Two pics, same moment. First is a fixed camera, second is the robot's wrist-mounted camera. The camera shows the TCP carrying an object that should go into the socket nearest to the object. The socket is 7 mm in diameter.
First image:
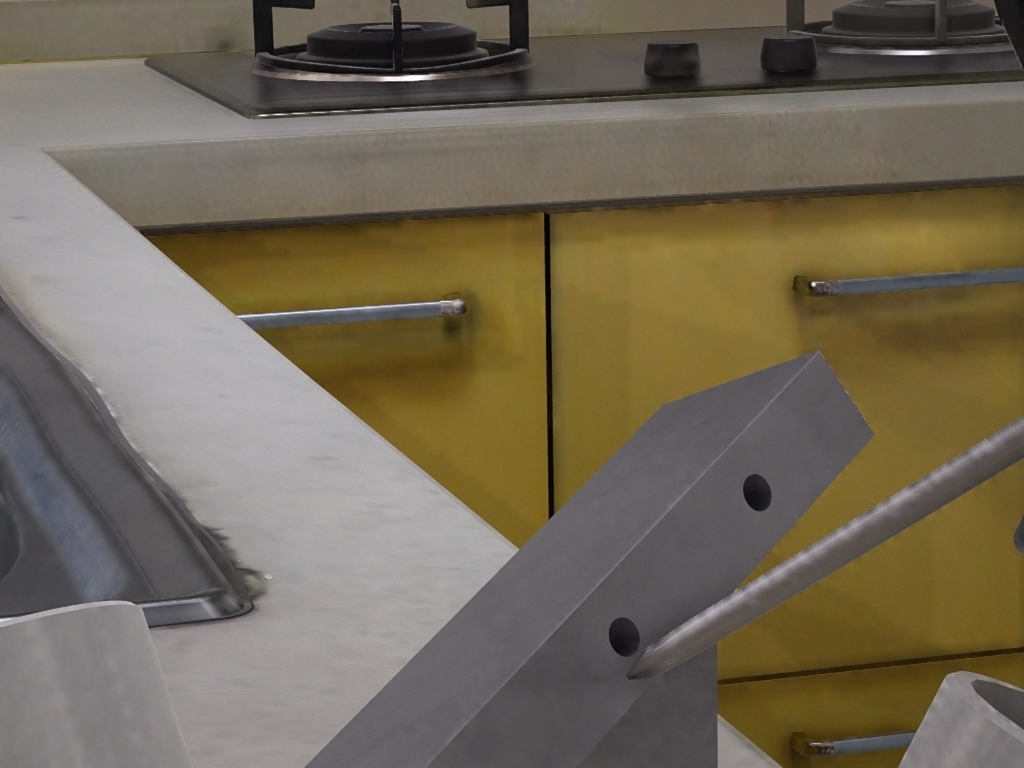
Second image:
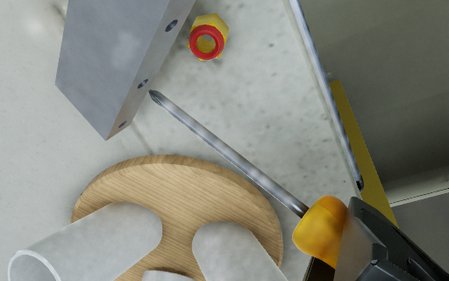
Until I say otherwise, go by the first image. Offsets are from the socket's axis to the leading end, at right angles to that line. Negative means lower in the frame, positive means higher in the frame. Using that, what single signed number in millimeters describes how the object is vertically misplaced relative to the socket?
-7 mm

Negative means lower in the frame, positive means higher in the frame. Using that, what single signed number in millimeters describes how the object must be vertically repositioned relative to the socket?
+7 mm

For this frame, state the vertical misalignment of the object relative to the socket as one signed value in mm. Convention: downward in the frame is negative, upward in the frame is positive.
-7 mm

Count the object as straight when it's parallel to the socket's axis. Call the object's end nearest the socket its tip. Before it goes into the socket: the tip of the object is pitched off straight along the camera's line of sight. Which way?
Toward the lens

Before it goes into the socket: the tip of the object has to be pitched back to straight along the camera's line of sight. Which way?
Away from the lens

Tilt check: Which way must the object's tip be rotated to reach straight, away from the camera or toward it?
The tip must be rotated 18° away from the camera.

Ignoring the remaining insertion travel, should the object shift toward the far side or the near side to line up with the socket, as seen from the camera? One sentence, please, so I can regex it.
It should shift toward the far side.

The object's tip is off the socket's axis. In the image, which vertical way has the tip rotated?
Down

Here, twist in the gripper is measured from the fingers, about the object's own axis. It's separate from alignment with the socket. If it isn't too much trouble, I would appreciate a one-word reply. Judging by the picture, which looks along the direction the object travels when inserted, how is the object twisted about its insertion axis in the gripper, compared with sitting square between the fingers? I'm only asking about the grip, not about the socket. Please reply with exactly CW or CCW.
CCW

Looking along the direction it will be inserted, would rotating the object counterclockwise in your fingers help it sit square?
No
